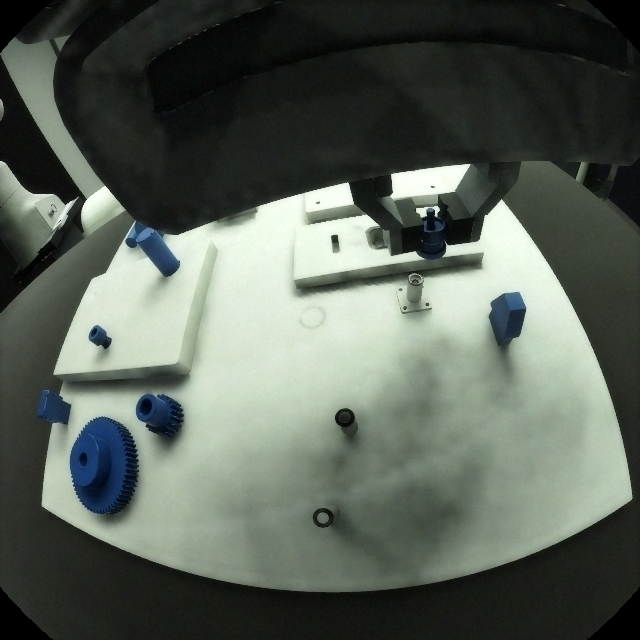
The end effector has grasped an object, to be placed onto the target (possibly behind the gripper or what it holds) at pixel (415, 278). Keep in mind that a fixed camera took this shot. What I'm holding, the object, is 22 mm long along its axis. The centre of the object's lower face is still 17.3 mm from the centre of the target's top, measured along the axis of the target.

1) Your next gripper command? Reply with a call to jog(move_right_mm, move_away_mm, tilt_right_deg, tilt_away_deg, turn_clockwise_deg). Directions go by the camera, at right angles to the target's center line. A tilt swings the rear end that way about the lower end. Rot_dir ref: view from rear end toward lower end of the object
jog(-5.9, -4.1, 4, -2, 0)

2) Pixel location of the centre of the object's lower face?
[430, 249]

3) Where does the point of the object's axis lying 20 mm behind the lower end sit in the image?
[430, 214]

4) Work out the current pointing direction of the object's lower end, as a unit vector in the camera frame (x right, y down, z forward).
[0.26, 0.58, 0.77]

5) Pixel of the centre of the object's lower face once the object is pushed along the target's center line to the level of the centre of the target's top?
[427, 274]

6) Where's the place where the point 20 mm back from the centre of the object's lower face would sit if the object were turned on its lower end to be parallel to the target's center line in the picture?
[434, 215]

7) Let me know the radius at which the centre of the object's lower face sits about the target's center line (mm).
7.2 mm

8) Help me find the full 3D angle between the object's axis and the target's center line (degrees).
5.0°
